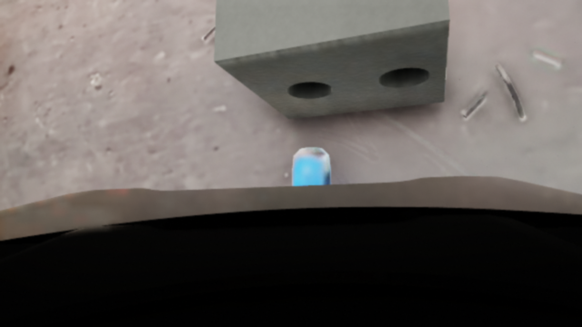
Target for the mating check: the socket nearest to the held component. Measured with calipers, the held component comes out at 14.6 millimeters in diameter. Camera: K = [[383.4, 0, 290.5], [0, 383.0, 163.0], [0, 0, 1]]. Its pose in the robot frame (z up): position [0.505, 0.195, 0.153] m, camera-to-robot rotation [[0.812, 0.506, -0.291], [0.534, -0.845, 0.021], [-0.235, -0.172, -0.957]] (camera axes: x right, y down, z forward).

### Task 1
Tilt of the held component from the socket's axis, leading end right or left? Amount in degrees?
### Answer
Left, 0.1 degrees
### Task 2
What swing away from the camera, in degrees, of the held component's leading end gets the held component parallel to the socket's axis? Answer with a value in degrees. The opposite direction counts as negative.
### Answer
1.1
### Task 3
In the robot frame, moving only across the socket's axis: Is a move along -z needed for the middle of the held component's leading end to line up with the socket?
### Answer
Yes
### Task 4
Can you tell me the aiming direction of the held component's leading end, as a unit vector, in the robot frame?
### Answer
[-0.55, 0.84, 0.02]
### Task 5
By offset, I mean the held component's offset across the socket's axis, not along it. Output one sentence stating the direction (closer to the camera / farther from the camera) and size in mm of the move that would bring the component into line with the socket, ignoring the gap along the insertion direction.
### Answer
Move it 2.1 mm farther from the camera.
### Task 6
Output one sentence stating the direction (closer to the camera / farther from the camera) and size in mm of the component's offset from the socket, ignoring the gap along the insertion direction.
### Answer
The component is 2.1 mm closer to the camera.
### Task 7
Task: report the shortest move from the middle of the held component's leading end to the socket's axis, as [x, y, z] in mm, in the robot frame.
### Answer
[-0.6, -0.4, -2.0]
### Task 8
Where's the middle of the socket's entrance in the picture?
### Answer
(309, 90)
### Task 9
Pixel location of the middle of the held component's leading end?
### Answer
(311, 148)
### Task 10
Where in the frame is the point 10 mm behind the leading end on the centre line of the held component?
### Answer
(311, 174)
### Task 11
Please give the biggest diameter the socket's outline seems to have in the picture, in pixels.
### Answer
46 px
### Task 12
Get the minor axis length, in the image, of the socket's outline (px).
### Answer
17 px
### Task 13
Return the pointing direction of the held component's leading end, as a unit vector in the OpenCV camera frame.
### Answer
[0.00, -0.99, 0.16]
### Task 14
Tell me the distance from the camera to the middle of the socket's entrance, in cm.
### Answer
15.6 cm
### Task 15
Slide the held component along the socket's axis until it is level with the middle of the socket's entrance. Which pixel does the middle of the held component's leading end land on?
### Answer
(310, 88)
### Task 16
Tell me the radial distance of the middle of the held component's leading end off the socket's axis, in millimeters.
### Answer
2.2 mm
